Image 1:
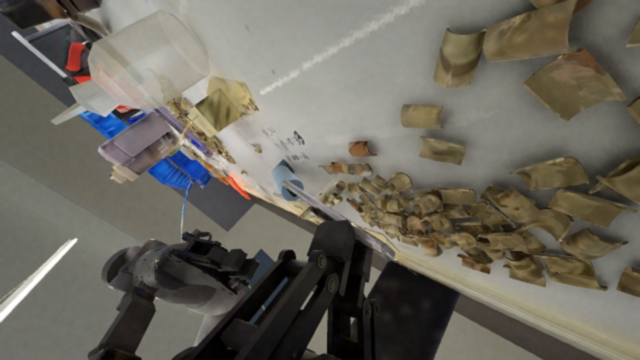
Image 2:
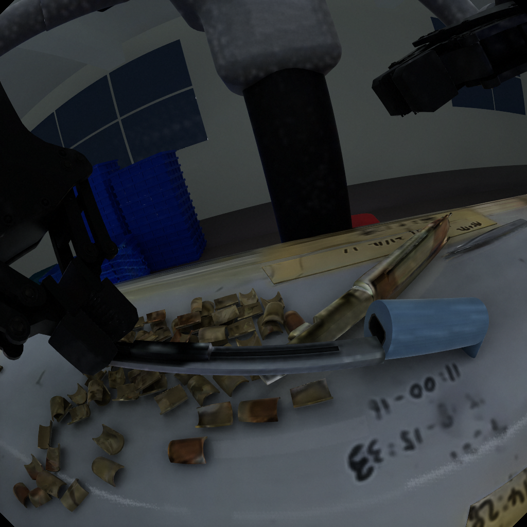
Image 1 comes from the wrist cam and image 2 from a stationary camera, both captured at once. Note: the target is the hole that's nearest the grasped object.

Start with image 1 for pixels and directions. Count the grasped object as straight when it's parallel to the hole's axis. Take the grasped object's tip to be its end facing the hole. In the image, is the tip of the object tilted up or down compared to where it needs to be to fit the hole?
down
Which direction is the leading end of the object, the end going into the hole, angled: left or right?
left
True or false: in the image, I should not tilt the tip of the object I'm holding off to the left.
True
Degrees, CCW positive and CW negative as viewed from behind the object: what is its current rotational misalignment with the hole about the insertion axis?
7.5°
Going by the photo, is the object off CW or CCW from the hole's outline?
It's off 7.5° CCW.
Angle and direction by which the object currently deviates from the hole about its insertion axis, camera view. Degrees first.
7.5° counterclockwise
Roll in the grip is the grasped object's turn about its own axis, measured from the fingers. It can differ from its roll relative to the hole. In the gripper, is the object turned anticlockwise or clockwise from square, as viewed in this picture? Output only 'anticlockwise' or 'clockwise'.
anticlockwise
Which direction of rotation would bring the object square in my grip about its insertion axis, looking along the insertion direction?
Clockwise
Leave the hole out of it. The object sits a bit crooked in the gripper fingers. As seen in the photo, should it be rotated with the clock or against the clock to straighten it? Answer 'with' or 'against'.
with
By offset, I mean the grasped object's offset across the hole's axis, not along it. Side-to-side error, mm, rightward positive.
-5 mm
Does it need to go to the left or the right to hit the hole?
right
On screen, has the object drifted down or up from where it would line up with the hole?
Up
